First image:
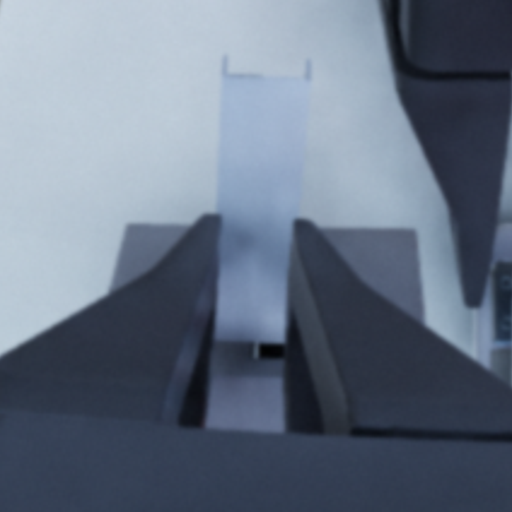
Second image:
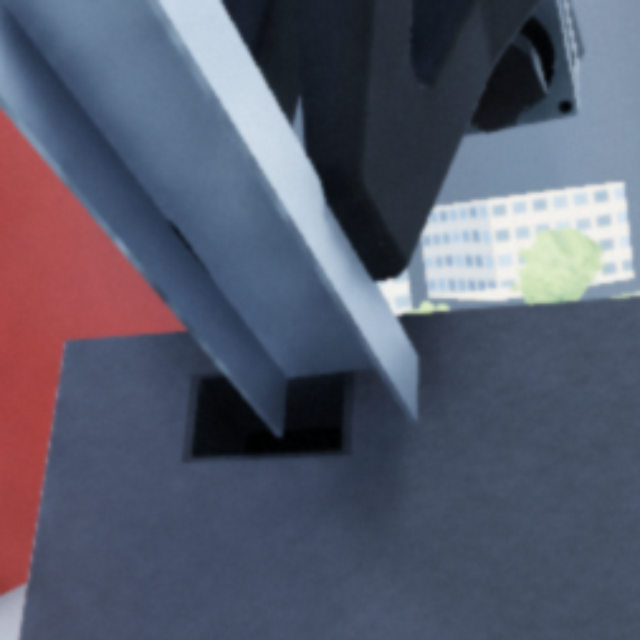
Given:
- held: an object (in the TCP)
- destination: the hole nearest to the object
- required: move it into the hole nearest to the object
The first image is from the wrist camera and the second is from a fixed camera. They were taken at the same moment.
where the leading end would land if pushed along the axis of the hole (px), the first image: (249, 342)
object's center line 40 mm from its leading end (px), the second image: (145, 104)
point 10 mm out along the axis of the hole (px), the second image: (231, 369)
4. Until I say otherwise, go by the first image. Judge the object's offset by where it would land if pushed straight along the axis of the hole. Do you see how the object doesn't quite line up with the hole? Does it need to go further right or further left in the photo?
It needs to go further right.
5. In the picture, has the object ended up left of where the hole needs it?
Yes
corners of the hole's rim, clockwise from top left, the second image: (199, 378), (345, 369), (341, 450), (191, 457)
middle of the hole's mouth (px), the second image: (268, 413)
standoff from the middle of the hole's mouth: 2.9 mm
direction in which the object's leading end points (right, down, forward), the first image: [-0.03, 0.83, 0.56]
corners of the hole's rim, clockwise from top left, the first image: (257, 329), (340, 330), (340, 359), (254, 357)
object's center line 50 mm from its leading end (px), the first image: (266, 73)
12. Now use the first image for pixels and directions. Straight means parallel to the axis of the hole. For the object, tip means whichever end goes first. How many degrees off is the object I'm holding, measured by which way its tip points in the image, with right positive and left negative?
-4°
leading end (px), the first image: (249, 329)
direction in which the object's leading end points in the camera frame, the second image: [0.34, 0.48, 0.81]
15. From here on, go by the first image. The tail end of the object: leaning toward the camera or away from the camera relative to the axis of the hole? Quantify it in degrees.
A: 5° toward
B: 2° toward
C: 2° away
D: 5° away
A
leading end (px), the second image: (347, 397)
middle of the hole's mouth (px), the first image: (298, 344)
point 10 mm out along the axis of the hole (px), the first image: (298, 296)
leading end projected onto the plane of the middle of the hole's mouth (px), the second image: (355, 409)
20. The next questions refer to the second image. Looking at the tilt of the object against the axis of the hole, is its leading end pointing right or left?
right
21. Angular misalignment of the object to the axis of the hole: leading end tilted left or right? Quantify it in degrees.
right, 3°
